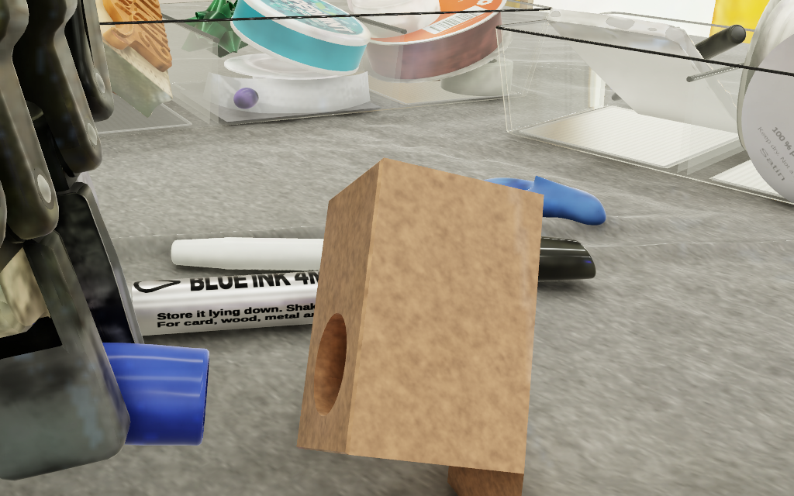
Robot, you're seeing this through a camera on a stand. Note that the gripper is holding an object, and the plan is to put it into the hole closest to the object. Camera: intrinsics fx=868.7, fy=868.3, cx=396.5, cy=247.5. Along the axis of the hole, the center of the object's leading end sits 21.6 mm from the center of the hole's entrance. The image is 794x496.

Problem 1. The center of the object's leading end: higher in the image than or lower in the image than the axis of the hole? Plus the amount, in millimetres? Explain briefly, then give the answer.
Leading end at (205, 396), hole at (329, 364)
Gap along the axis ≈ 21.6 mm
Pushed straight in, it lands at (320, 411)
Its miss has a component of 47.8 px toward the bottom of the picture
Scale that way ≈ 5.39 px/mm
Offset = 47.8 / 5.39 = 8.9 mm
Answer: Lower, 8.9 mm

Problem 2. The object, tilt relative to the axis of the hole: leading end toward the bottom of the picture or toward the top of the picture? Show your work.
Leading end at (205, 396)
10 mm back along its center line: (148, 394)
If it were straight, that would be at (149, 389)
The difference has a component of 5.0 px toward the bottom of the picture
At about 5.78 px/mm, that's 5.0 / 5.78 = 0.9 mm
Its back end leans asin(0.9 / 10) = 5° that way, so its leading end points toward the top of the picture
Answer: Up

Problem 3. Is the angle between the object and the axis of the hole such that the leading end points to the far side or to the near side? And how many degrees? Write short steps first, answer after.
If it were straight, the object would be seen about 81° from end-on
It's seen about 91° from end-on
Its back end leans 91 - 81 = 10° to the far side, so its leading end points to the near side
Answer: Near side, 10°

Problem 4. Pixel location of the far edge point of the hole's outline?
(315, 363)

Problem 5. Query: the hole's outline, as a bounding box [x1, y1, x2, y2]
[313, 313, 346, 416]

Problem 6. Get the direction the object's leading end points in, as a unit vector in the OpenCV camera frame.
[0.98, 0.07, 0.18]
